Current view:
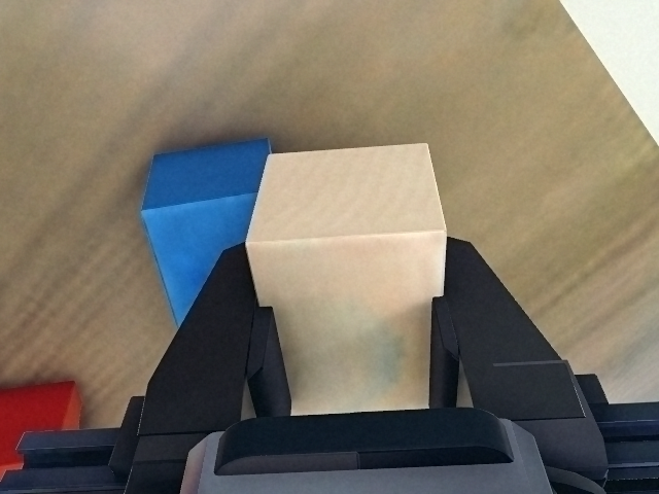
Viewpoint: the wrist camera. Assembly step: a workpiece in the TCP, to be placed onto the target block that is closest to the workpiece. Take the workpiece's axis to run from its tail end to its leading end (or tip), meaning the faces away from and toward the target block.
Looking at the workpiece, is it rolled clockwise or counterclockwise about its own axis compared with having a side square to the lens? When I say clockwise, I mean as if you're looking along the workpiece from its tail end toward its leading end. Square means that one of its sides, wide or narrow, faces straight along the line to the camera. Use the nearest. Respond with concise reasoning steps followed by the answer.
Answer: Across its leading end, its midline runs from [288, 276] to [425, 268]
Square to the camera, that would run from [288, 274] to [425, 270]
So it's rolled about 2° counterclockwise
=> Counterclockwise
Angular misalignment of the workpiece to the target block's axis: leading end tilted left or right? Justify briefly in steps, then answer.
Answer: Leading end at [356, 272]
20 mm back along its center line: [358, 339]
If it were straight, that would be at [377, 333]
The difference has a component of 19.6 px left
At about 5.19 px/mm, that's 19.6 / 5.19 = 3.8 mm
Its tail end leans asin(3.8 / 20) = 11° that way, so its leading end points right
=> Right
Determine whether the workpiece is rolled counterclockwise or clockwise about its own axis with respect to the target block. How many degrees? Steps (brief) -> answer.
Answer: Across its leading end, its midline runs from [288, 276] to [425, 268]
Matched to the target block, that would run from [288, 276] to [425, 269]
So it's rolled about 0°
=> 0°
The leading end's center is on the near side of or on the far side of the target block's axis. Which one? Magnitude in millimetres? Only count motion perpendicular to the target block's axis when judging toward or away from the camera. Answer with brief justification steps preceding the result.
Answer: Leading end at [356, 272], target block at [234, 306]
Gap along the axis ≈ 9.6 mm
Pushed straight on, it lands at [348, 248]
Its miss has a component of 36.0 px to the near side
Scale that way ≈ 3.37 px/mm
Offset = 36.0 / 3.37 = 10.7 mm
=> 10.7 mm to the near side
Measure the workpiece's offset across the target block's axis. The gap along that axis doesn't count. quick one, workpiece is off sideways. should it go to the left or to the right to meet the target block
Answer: to the left
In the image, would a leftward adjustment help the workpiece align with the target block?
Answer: Yes
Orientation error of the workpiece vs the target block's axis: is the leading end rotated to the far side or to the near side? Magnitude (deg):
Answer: 3° to the near side
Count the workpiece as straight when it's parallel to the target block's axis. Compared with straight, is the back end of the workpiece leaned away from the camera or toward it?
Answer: Away from the camera
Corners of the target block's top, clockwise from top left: [137, 210], [279, 188], [308, 379], [198, 400]
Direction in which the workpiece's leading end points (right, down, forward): [0.02, -0.61, 0.79]
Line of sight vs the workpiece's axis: 40°
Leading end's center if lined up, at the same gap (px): [235, 333]
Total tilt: 11°
